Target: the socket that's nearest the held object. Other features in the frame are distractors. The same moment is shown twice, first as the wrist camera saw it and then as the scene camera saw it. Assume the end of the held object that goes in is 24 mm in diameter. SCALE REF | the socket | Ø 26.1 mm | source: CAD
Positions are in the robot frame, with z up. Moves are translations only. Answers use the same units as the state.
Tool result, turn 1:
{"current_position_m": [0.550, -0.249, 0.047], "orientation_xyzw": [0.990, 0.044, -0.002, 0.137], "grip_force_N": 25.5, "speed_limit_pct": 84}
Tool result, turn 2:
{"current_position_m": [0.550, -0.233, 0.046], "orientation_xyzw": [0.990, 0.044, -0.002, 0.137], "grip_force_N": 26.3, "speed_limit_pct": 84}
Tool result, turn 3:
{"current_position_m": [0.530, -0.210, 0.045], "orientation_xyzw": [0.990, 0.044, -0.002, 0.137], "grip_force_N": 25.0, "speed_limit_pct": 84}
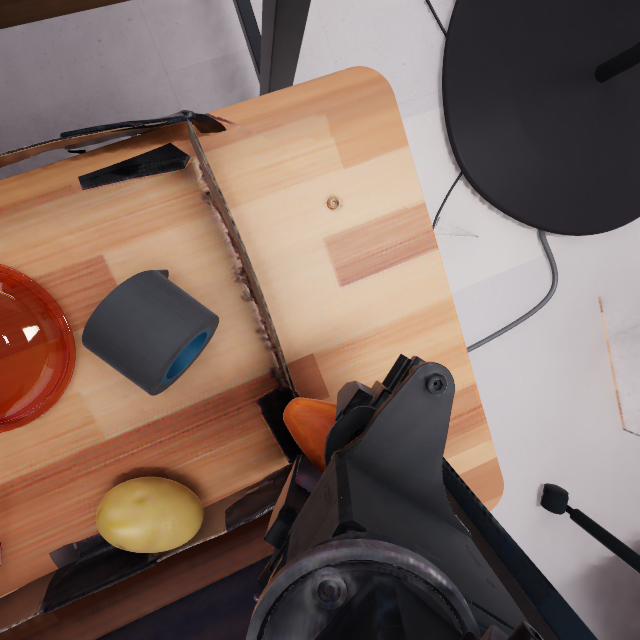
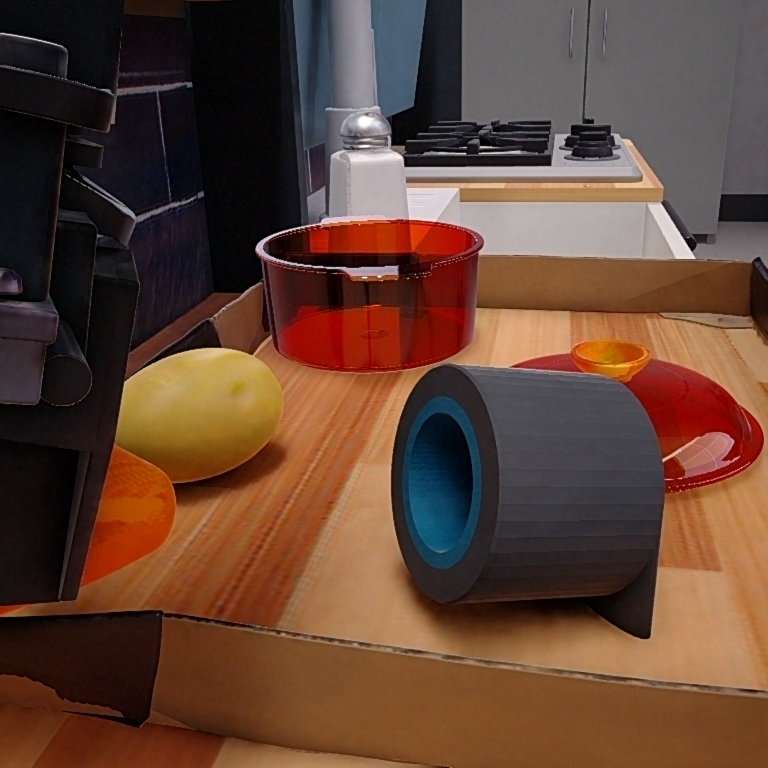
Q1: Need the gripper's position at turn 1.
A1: [0.550, -0.249, 0.047]

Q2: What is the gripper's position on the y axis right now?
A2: -0.210
